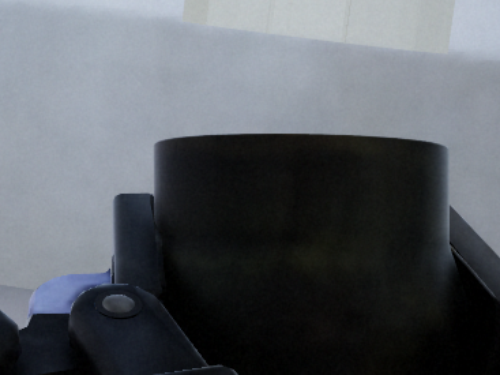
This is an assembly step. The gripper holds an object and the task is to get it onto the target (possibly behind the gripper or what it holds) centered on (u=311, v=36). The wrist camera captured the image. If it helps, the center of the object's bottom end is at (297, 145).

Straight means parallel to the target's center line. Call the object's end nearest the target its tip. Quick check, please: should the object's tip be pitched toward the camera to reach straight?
Yes
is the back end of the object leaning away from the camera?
no
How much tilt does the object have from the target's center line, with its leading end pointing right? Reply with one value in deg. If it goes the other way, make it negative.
-8
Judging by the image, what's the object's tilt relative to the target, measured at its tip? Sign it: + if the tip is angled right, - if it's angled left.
-8°
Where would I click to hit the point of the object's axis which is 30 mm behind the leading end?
(300, 336)
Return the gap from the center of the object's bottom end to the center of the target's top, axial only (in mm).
17.9 mm
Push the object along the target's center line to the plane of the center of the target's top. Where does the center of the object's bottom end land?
(311, 36)
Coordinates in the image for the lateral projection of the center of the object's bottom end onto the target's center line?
(297, 147)
